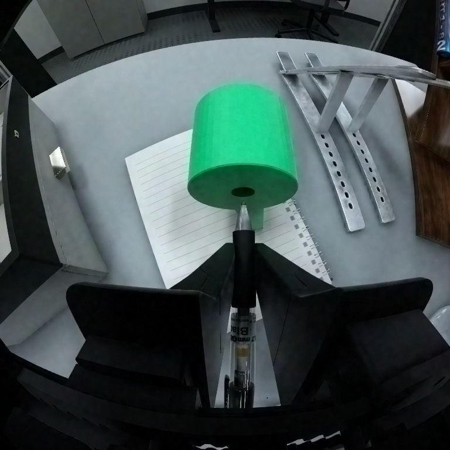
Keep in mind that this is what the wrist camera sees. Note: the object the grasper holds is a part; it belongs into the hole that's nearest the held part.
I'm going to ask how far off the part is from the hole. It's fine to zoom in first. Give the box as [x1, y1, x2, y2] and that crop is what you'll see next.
[160, 160, 290, 290]
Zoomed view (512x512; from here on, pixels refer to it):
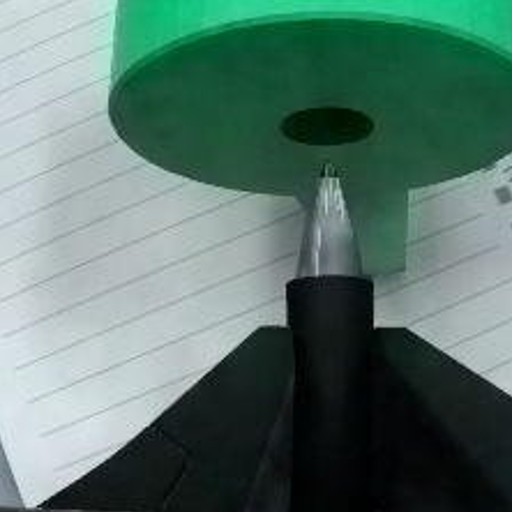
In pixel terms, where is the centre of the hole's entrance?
(326, 127)
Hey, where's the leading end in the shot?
(328, 160)
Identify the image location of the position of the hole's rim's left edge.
(278, 128)
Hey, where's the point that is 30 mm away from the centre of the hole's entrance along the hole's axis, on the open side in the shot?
(329, 361)
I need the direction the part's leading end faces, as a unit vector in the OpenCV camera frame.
[0.01, -0.97, 0.25]
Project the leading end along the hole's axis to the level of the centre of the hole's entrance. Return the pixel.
(328, 141)
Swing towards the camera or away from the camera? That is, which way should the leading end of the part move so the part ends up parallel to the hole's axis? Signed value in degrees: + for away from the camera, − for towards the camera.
1
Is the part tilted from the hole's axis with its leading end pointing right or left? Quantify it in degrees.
0 deg
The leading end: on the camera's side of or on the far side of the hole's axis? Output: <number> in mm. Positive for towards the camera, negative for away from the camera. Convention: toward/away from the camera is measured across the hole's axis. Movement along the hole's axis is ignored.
-4.6
